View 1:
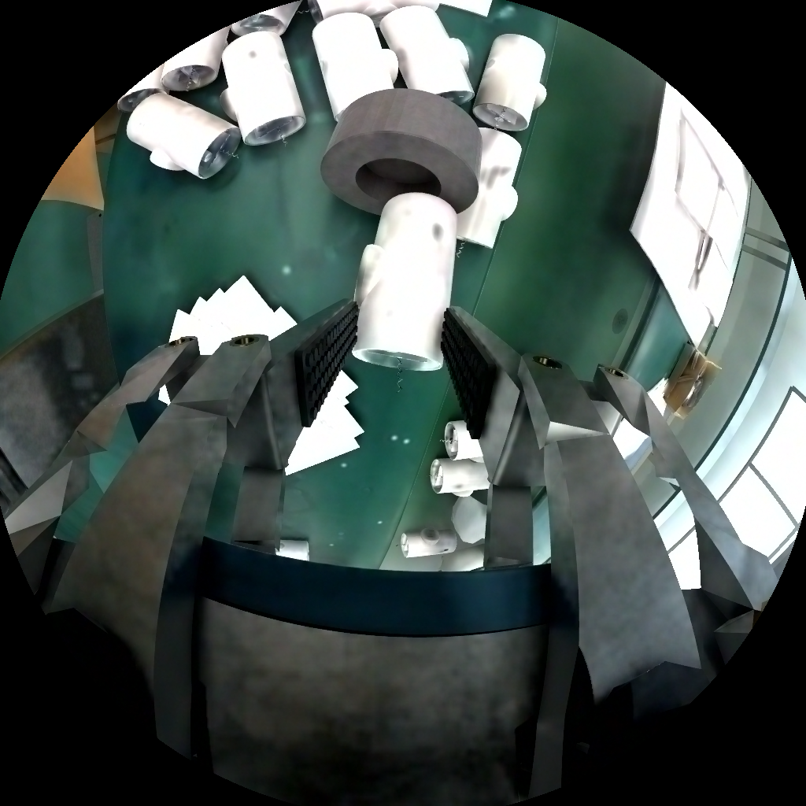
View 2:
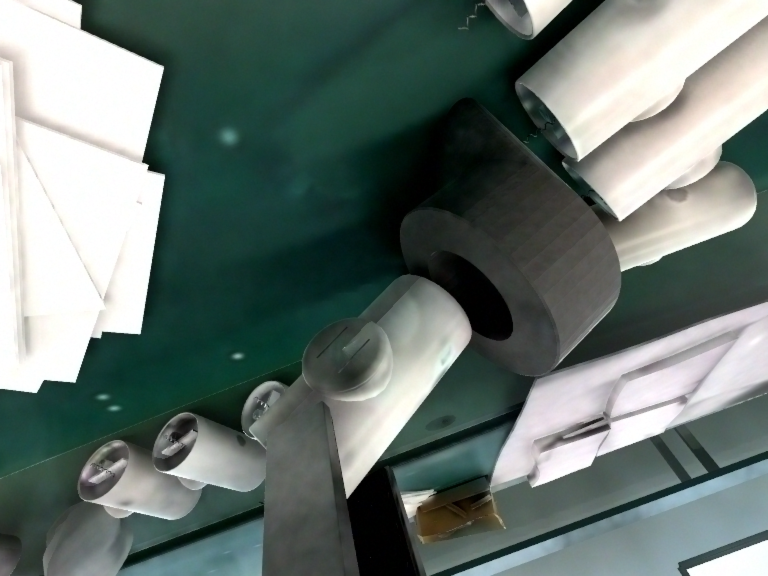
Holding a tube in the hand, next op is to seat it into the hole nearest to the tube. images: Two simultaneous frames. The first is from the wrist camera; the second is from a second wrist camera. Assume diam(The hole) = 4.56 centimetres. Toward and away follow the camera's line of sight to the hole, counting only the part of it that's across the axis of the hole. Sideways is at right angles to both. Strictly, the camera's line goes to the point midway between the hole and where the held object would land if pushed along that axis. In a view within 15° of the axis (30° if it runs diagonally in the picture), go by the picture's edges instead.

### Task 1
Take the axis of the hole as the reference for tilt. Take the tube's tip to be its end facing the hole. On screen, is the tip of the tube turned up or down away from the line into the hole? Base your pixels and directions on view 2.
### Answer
up

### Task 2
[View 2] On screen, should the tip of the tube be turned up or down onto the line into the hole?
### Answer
down

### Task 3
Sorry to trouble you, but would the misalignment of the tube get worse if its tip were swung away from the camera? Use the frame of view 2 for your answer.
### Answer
Yes

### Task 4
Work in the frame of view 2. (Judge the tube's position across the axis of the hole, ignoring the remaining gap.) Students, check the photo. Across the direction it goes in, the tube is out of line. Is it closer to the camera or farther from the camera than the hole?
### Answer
Farther
